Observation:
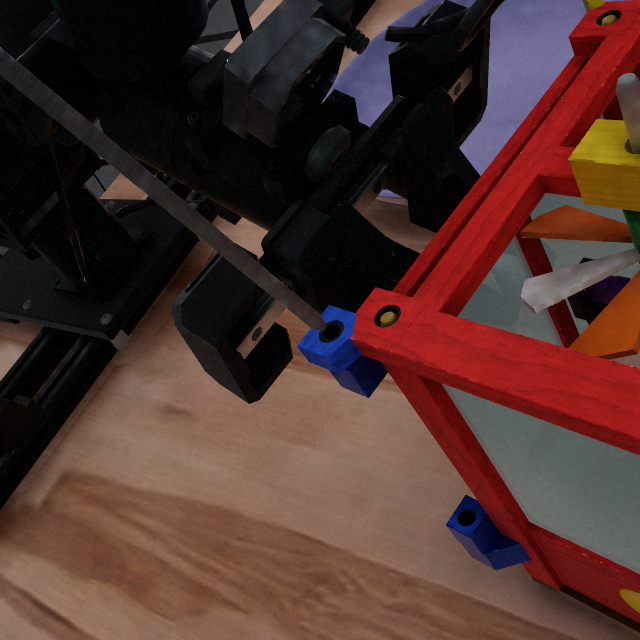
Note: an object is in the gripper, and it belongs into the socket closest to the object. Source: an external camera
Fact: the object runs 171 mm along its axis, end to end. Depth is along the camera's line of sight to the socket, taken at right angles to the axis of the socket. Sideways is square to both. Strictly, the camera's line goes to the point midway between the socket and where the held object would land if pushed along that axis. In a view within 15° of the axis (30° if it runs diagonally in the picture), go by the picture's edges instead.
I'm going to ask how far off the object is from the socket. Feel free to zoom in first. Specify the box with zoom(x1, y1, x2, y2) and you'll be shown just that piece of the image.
zoom(250, 270, 380, 400)
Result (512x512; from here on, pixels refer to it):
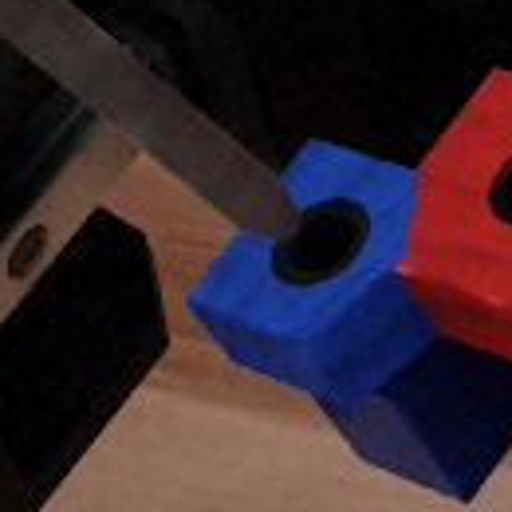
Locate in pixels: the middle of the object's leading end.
[291, 230]
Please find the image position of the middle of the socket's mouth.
[319, 242]
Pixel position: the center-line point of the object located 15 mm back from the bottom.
[144, 108]
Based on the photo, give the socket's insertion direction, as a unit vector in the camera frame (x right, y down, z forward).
[0.46, 0.62, 0.63]
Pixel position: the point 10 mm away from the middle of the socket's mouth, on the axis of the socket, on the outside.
[254, 153]
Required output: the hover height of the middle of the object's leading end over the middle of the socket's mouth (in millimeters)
4.8
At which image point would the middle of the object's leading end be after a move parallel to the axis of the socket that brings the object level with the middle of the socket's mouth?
[323, 272]
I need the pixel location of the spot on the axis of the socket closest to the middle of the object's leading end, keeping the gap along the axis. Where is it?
[288, 199]
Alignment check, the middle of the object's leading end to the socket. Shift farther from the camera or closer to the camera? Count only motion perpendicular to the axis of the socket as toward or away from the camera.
Farther
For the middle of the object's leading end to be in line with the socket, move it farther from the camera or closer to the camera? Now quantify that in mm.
2.9 mm farther
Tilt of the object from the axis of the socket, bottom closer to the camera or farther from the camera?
Closer
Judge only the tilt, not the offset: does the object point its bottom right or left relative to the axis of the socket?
Right
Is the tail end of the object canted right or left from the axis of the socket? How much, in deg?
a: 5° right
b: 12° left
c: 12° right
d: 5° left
b
